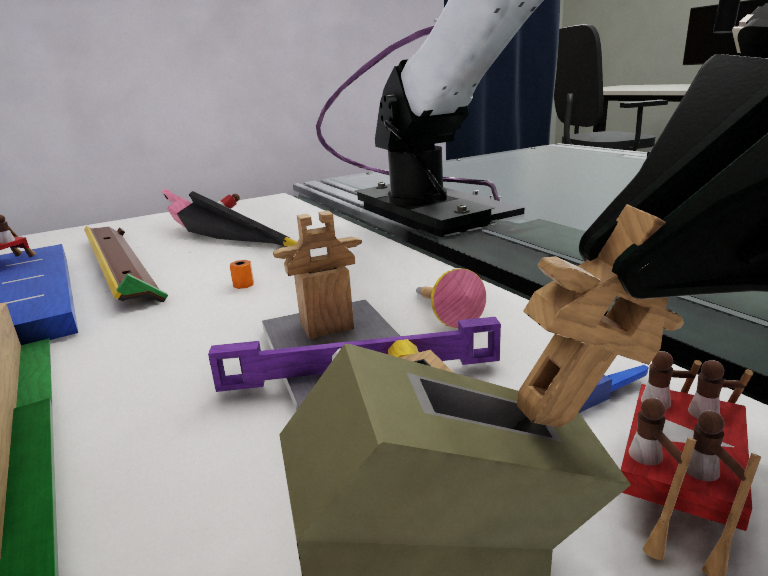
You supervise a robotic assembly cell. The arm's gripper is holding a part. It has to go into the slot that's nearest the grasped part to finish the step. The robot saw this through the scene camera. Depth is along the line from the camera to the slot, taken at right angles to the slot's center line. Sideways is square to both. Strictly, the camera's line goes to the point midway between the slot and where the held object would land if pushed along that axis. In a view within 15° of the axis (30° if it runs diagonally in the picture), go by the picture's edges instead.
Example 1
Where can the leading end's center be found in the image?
(537, 417)

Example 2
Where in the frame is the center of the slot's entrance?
(489, 409)

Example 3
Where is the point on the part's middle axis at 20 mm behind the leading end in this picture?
(576, 358)

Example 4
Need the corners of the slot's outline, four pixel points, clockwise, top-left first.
(419, 378), (533, 407), (553, 437), (434, 412)

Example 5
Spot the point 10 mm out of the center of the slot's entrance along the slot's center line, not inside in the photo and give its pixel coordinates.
(513, 384)

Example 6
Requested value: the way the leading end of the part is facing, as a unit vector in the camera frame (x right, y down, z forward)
[-0.44, 0.86, 0.27]

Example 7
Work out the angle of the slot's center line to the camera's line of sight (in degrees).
64

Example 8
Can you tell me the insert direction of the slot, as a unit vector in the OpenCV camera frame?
[-0.54, 0.75, 0.40]

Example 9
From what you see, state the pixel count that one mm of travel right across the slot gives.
3.9

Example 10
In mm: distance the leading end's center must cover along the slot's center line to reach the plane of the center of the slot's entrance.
2.2 mm

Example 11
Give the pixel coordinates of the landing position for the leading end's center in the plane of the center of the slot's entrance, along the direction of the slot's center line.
(532, 422)

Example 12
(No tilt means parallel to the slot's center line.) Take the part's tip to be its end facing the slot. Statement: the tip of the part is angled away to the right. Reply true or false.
true

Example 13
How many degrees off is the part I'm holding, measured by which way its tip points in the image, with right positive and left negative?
10°

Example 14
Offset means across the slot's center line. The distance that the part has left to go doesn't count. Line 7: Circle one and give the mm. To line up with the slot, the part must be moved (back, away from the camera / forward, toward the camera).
Forward, toward the camera, 13.5 mm

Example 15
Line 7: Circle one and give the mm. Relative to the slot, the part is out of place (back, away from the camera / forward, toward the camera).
Back, away from the camera, 13.5 mm

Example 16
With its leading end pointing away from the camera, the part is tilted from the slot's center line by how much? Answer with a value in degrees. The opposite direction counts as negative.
-4

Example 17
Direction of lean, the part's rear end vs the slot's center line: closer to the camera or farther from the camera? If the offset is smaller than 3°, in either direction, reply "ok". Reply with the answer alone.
Farther

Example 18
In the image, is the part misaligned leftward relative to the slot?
No

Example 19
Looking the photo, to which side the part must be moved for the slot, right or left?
Left
